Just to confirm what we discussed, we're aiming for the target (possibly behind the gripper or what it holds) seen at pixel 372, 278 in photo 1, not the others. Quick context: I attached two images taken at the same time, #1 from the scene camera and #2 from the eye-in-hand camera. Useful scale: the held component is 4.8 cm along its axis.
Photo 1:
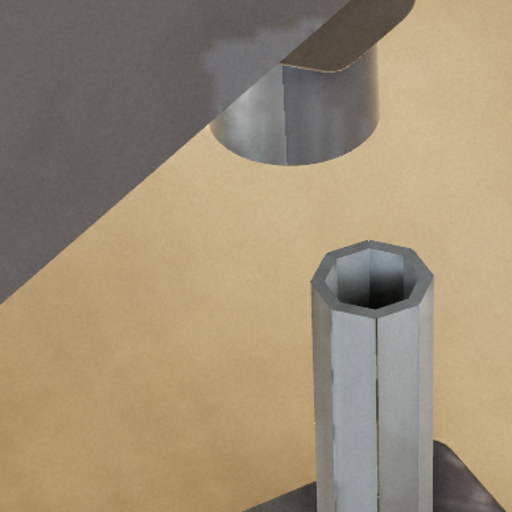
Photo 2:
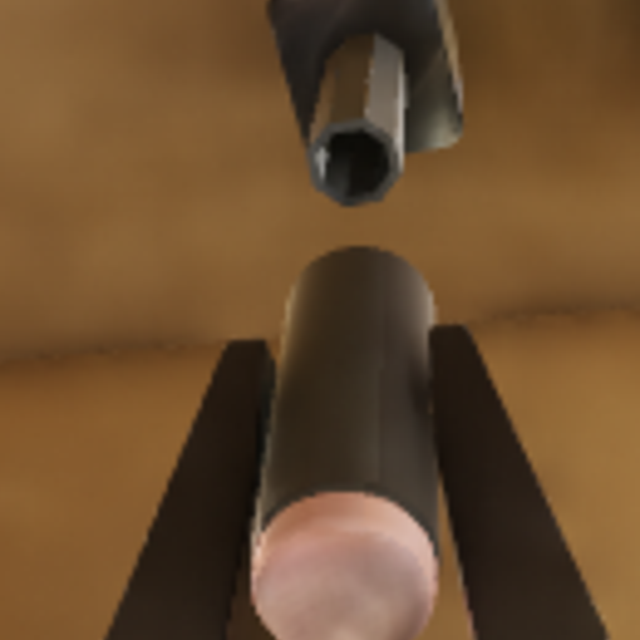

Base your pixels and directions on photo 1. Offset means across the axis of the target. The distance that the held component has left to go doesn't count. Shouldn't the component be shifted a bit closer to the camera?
No
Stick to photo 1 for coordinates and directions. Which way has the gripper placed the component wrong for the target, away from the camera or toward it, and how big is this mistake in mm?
Toward the camera, 4 mm.
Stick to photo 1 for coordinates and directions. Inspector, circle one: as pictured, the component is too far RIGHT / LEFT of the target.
Left
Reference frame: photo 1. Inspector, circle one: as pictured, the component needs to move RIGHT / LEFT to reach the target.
Right
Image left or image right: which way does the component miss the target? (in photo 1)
Image left
